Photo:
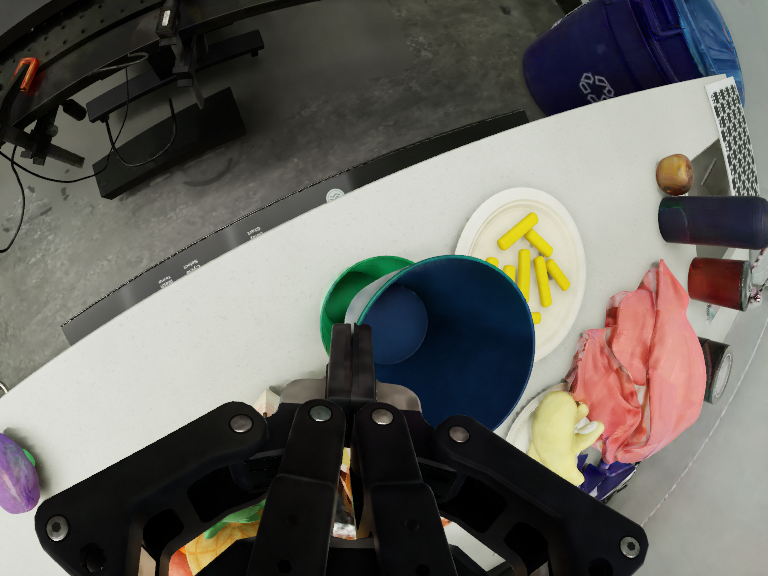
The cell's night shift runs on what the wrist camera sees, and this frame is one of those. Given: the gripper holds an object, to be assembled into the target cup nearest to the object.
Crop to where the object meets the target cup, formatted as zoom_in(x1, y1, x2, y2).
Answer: zoom_in(280, 180, 530, 430)
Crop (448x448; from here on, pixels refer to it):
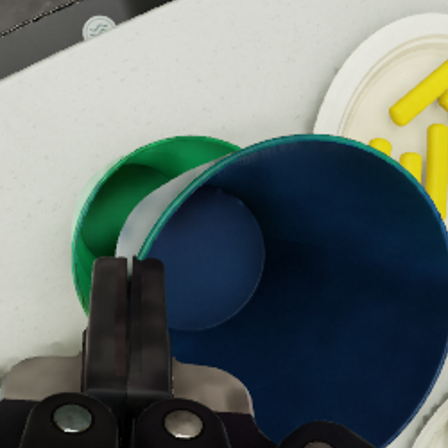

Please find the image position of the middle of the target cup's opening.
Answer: (190, 255)

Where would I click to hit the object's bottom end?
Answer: (193, 257)

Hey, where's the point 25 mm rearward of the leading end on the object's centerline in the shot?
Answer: (218, 272)

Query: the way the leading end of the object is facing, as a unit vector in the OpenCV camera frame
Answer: [-0.28, -0.08, 0.96]

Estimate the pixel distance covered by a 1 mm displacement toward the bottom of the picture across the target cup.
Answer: 3.0

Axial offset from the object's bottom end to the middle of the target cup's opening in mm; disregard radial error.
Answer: 4 mm

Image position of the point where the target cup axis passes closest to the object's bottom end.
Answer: (194, 257)

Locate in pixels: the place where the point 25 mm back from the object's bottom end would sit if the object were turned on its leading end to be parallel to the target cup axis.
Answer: (221, 276)

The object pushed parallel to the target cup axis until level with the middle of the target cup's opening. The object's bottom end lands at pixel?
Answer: (189, 255)

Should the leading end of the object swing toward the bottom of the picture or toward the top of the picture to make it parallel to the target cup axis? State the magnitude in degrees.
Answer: 2° up

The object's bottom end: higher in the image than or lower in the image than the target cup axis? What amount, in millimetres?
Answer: 0 mm
